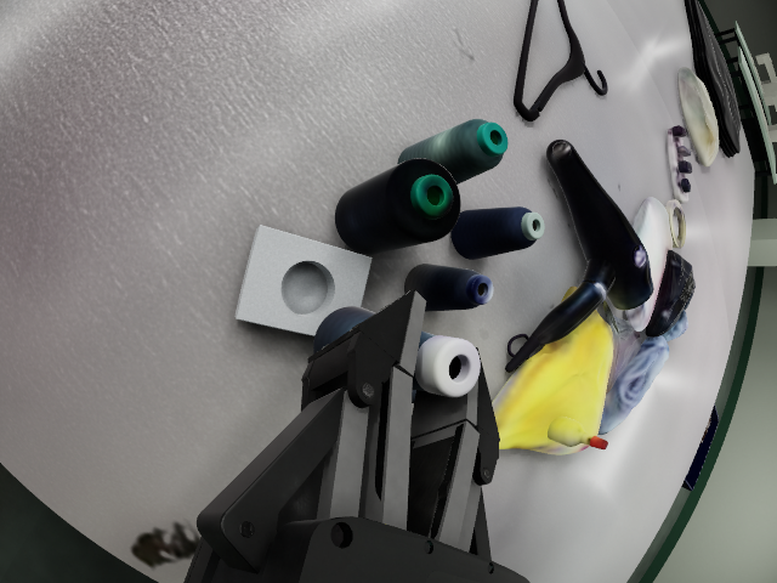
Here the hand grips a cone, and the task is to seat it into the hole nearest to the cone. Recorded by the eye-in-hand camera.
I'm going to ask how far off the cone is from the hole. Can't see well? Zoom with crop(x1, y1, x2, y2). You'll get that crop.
crop(230, 190, 500, 460)
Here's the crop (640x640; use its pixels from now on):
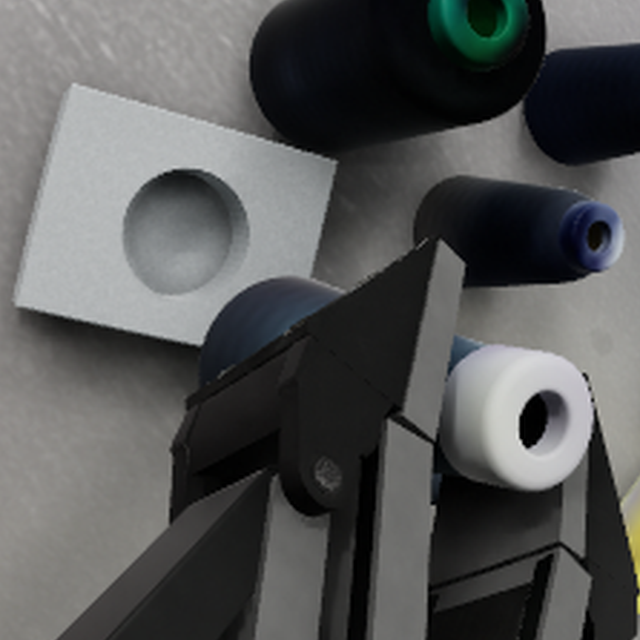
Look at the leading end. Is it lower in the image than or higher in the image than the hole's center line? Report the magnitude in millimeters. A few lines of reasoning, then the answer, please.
Leading end at (285, 370), hole at (186, 234)
Gap along the axis ≈ 102.6 mm
Pushed straight in, it lands at (178, 319)
Its miss has a component of 85.2 px down in the image
Scale that way ≈ 3.01 px/mm
Offset = 85.2 / 3.01 = 28.3 mm
=> Lower, 28.3 mm
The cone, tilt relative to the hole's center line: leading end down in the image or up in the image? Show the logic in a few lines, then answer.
Leading end at (285, 370)
50 mm back along its center line: (397, 394)
If it were straight, that would be at (384, 416)
The difference has a component of 20.5 px up in the image
At about 5.53 px/mm, that's 20.5 / 5.53 = 3.7 mm
Its rear end leans asin(3.7 / 50) = 4° that way, so its leading end points down in the image
=> Down
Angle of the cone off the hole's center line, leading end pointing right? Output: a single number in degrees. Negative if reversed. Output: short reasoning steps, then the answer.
Leading end at (285, 370)
50 mm back along its center line: (397, 394)
If it were straight, that would be at (384, 416)
The difference has a component of 12.8 px right
At about 5.1 px/mm, that's 12.8 / 5.1 = 2.5 mm
Its rear end leans asin(2.5 / 50) = 3° that way, so its leading end points left
=> -3
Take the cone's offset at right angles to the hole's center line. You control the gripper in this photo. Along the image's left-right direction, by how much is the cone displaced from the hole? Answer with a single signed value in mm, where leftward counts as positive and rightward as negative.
+3.2 mm
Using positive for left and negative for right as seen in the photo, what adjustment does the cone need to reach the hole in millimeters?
-3.2 mm
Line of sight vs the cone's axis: 24 degrees
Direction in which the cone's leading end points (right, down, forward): [-0.48, 0.04, 0.87]
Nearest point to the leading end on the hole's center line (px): (297, 245)
